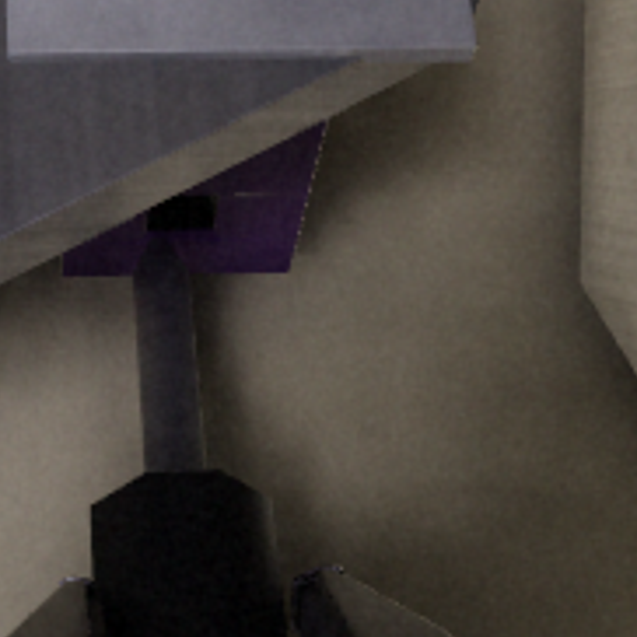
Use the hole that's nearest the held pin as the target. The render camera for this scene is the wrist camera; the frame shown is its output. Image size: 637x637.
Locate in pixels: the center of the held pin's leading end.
x=157, y=243

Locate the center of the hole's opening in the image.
x=182, y=217

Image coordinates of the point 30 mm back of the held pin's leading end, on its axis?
x=179, y=527

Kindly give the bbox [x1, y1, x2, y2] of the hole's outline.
[148, 196, 219, 236]

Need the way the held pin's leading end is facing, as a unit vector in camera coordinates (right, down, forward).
[-0.03, -0.84, 0.54]

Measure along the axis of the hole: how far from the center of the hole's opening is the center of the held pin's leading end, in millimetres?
3.9 mm

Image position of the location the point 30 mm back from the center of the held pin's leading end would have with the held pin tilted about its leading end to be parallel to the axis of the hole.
x=172, y=561

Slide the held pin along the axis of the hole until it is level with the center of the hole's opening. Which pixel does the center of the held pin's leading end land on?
x=156, y=205

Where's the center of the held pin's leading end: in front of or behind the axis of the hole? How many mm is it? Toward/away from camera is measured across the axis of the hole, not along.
in front, 2.2 mm

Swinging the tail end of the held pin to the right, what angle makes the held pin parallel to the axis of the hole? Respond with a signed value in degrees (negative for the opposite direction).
-1

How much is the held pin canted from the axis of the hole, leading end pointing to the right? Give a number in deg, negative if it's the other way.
-1

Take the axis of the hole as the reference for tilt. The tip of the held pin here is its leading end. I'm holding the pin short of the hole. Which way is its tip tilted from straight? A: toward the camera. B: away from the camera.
B
